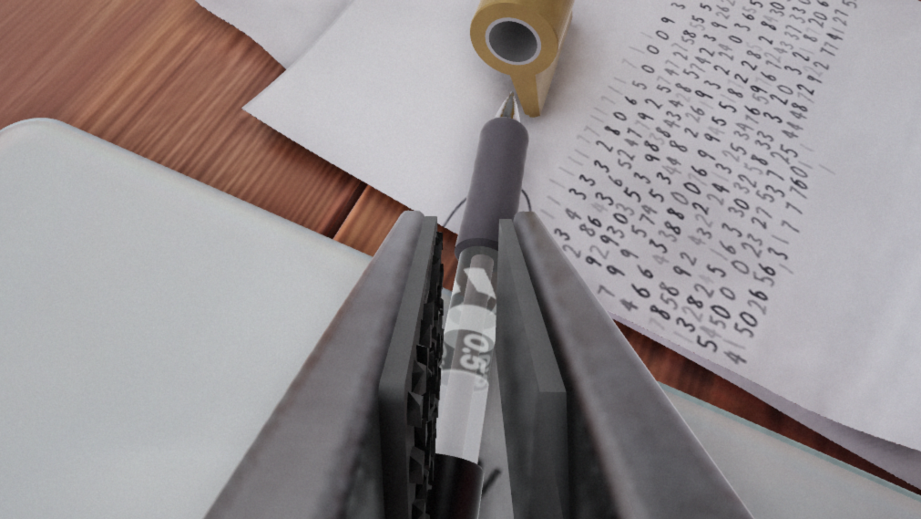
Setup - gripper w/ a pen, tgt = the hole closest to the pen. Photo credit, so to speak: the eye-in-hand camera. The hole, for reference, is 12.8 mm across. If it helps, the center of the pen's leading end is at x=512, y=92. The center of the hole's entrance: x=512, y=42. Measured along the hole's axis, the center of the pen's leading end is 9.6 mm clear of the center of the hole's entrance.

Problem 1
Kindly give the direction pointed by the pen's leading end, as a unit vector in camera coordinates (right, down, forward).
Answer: [0.17, -0.82, 0.55]
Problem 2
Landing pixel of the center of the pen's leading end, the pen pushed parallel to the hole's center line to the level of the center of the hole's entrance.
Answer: x=522, y=64
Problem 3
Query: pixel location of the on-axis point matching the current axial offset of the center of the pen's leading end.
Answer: x=502, y=70
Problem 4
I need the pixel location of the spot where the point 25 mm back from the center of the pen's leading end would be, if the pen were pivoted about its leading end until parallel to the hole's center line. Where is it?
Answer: x=483, y=170
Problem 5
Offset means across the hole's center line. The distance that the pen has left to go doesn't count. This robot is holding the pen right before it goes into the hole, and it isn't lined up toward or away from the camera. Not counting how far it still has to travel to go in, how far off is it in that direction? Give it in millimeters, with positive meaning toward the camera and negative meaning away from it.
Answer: -6.0 mm
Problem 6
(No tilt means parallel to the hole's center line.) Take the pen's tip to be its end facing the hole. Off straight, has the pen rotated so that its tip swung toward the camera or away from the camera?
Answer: Away from the camera
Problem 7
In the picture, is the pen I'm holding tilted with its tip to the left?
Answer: Yes
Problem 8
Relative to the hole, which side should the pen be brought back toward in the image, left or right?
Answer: Left
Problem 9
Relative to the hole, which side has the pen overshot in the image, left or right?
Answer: Right
